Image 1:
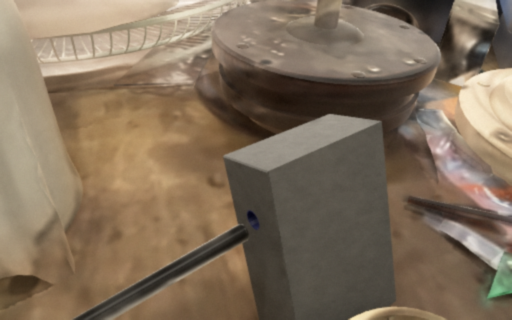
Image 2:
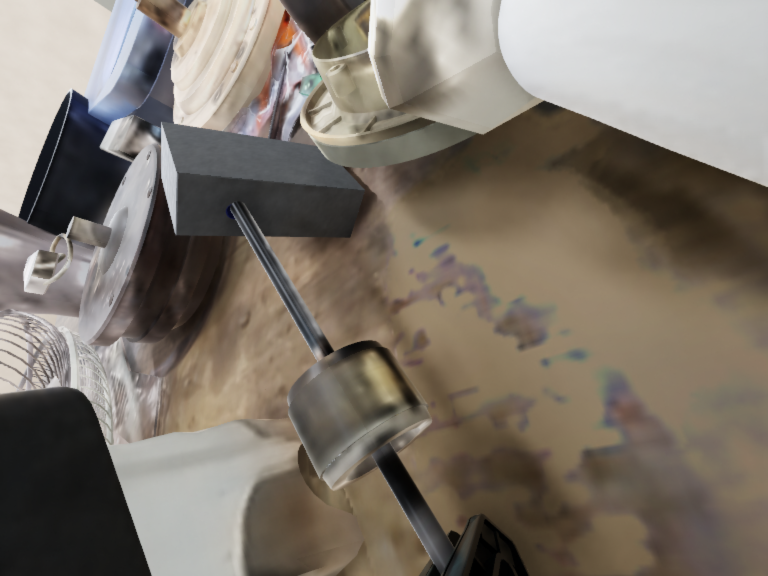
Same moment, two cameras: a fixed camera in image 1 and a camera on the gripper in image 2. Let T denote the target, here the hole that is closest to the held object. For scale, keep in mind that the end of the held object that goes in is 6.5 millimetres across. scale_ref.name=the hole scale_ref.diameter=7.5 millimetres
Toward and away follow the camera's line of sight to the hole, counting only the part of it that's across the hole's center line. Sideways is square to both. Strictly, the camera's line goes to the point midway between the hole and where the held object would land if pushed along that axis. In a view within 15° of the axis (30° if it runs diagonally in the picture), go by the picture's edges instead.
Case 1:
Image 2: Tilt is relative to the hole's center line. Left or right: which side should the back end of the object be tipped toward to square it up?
Left
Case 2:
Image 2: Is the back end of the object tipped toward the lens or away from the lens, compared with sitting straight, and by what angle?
Away from the lens, 10°
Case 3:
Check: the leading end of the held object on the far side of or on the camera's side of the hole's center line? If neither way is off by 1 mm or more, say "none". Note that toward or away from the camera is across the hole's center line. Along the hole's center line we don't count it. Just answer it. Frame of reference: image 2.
camera's side
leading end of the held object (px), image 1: (245, 230)
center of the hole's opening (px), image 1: (253, 220)
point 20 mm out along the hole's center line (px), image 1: (208, 242)
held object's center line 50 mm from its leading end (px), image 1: (115, 305)
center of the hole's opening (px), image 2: (235, 211)
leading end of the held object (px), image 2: (236, 205)
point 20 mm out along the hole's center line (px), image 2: (245, 234)
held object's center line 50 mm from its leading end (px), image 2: (284, 286)
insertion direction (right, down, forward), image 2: [-0.47, -0.62, 0.62]
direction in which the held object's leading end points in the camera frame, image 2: [-0.54, -0.71, 0.46]
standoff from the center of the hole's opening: 7.9 mm
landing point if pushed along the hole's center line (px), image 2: (232, 197)
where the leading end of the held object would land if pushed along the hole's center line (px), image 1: (262, 221)
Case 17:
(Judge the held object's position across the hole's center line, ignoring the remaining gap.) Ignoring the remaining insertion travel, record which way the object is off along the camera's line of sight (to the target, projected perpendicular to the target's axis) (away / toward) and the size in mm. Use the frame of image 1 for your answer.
Toward, 6.9 mm
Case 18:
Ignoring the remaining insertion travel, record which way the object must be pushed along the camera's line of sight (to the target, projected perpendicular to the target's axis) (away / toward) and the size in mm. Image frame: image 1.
Away, 6.9 mm
